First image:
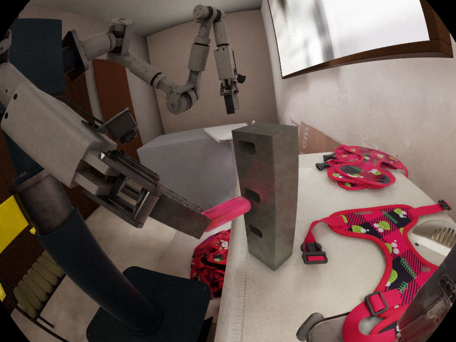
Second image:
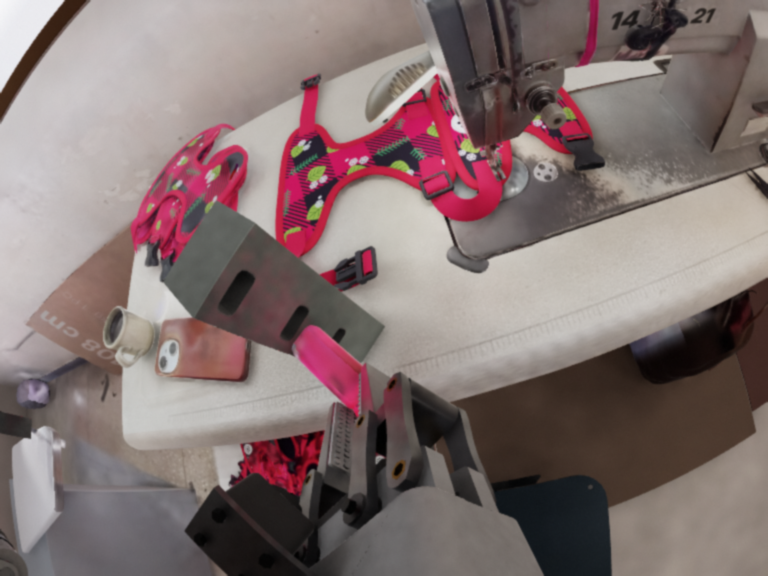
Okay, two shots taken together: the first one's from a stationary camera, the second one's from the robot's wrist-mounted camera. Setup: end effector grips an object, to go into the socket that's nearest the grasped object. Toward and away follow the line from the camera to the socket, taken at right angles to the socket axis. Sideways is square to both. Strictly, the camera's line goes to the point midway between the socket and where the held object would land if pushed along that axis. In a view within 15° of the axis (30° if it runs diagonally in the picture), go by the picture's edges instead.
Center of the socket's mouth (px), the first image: (251, 195)
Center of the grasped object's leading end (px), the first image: (246, 201)
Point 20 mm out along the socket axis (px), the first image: (238, 203)
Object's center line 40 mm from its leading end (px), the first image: (216, 216)
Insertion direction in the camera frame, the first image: [0.79, -0.36, 0.50]
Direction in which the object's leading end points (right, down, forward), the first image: [0.84, -0.33, 0.43]
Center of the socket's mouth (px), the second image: (294, 323)
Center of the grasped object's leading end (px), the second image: (302, 337)
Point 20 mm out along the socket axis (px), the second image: (315, 339)
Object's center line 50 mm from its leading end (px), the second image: (354, 385)
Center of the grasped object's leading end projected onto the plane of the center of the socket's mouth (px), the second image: (297, 333)
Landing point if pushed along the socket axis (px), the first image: (249, 199)
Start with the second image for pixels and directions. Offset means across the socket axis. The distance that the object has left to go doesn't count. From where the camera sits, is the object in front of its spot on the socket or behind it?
behind
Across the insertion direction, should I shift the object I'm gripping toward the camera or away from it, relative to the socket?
I should shift it toward the camera.
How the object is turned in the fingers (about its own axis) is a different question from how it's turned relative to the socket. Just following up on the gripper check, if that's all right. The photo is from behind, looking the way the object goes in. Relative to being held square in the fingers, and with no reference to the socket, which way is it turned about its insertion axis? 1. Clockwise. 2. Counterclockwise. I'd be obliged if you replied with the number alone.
1
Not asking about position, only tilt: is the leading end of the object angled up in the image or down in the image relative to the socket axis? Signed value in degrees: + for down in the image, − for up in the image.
-5
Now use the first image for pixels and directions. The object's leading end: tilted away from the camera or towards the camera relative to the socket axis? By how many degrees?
Towards, 3°
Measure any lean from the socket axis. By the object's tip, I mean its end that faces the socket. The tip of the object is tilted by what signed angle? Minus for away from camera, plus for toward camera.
+3°
